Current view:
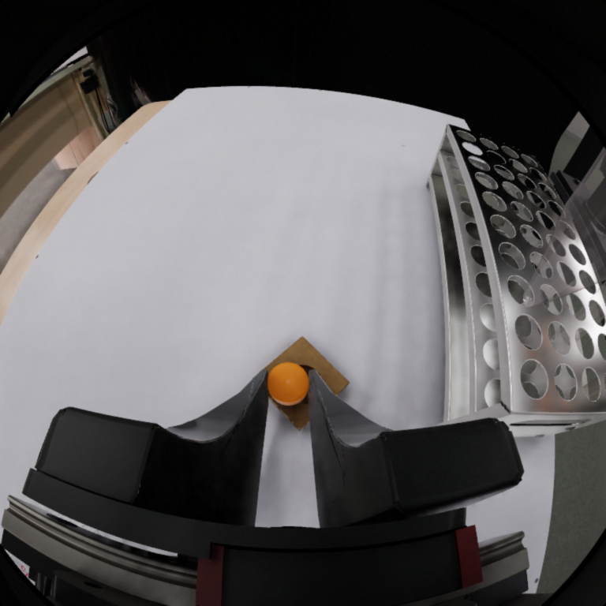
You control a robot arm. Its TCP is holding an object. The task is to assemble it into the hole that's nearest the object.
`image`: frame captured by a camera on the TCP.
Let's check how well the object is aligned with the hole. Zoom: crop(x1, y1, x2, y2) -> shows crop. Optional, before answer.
crop(240, 340, 360, 460)
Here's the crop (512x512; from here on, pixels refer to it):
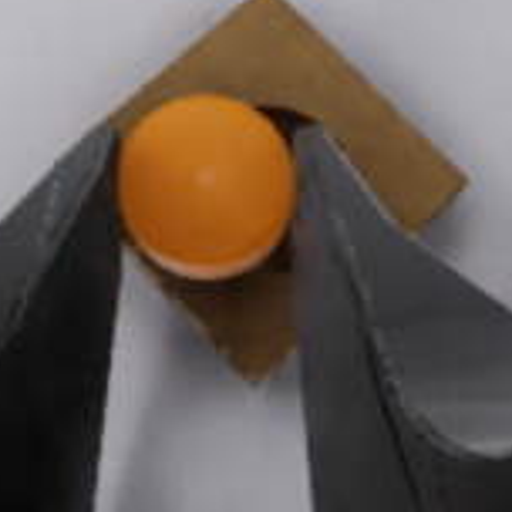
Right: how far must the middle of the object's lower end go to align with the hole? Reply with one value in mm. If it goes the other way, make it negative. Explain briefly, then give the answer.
Lower end at (207, 196), hole at (266, 188)
Gap along the axis ≈ 8.1 mm
Pushed straight in, it lands at (208, 210)
Its miss has a component of 57.9 px left
Scale that way ≈ 7.68 px/mm
Offset = 57.9 / 7.68 = 7.5 mm
Answer: 7.5
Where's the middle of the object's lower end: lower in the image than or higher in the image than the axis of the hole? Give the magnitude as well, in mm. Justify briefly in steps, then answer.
Lower end at (207, 196), hole at (266, 188)
Gap along the axis ≈ 8.1 mm
Pushed straight in, it lands at (208, 210)
Its miss has a component of 22.4 px down in the image
Scale that way ≈ 7.39 px/mm
Offset = 22.4 / 7.39 = 3.0 mm
Answer: lower, 3.0 mm
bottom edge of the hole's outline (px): (266, 274)
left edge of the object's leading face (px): (123, 195)
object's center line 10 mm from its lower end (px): (204, 179)
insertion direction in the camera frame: [-0.03, 0.49, 0.87]
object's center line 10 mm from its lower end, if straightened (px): (206, 177)
